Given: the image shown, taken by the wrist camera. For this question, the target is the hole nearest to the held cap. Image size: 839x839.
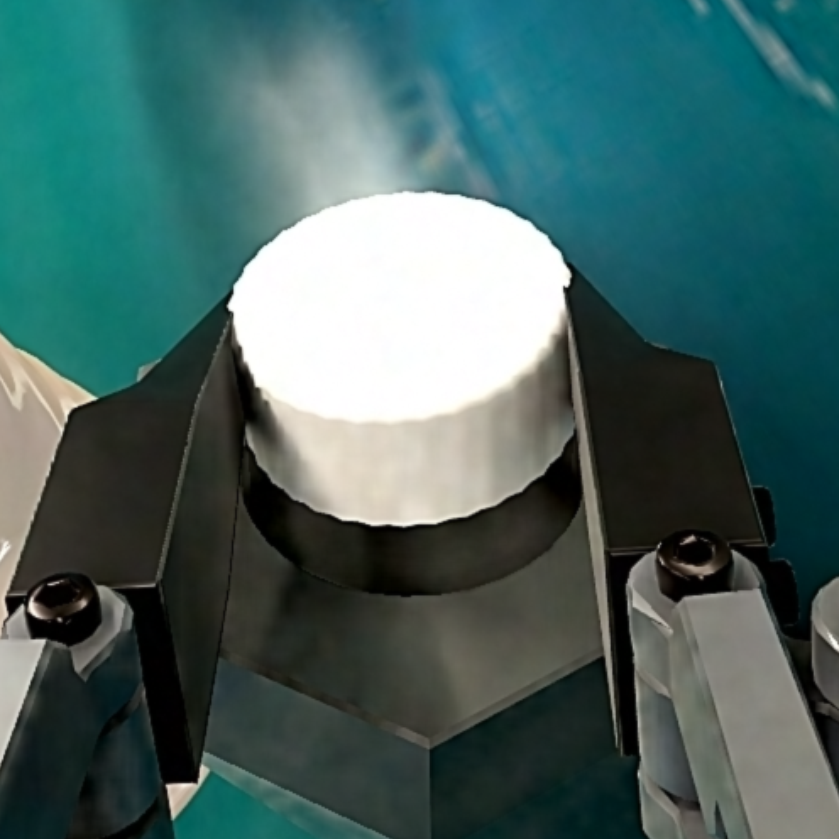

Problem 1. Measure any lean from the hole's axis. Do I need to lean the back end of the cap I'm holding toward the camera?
No.
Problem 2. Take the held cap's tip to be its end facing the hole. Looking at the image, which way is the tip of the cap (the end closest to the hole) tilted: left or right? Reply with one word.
right
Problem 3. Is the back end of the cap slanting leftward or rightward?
It slants leftward.
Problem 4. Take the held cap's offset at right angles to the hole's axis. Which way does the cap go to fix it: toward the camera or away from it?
Away from the camera, 1.9 mm.
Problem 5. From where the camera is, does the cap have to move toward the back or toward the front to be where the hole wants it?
back
